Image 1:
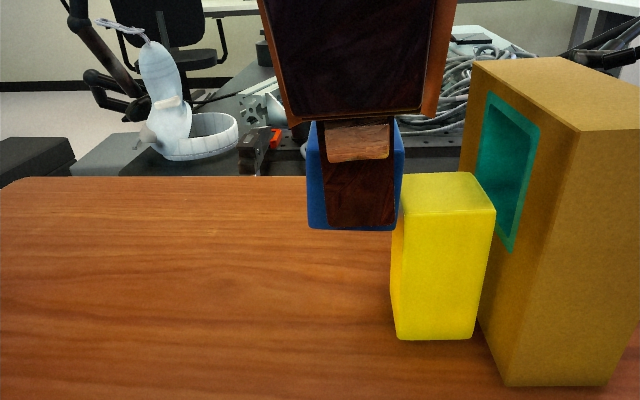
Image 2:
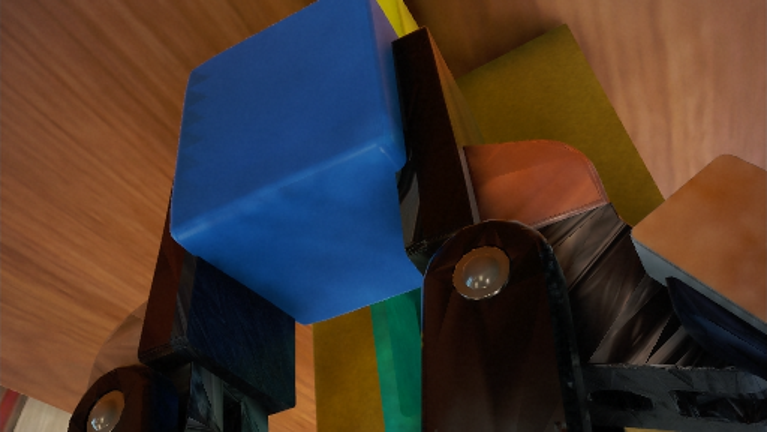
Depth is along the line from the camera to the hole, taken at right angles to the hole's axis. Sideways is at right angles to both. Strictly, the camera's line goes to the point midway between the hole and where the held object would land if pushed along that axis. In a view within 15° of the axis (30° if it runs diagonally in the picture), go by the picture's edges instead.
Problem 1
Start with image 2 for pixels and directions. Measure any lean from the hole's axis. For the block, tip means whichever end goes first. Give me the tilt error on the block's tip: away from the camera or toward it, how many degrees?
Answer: Away from the camera, 3.6°
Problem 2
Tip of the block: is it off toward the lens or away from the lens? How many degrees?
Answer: Away from the lens, 3.6°
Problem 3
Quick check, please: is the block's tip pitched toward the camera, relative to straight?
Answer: No
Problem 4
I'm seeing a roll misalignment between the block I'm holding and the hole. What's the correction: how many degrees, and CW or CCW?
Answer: 2.3° CCW
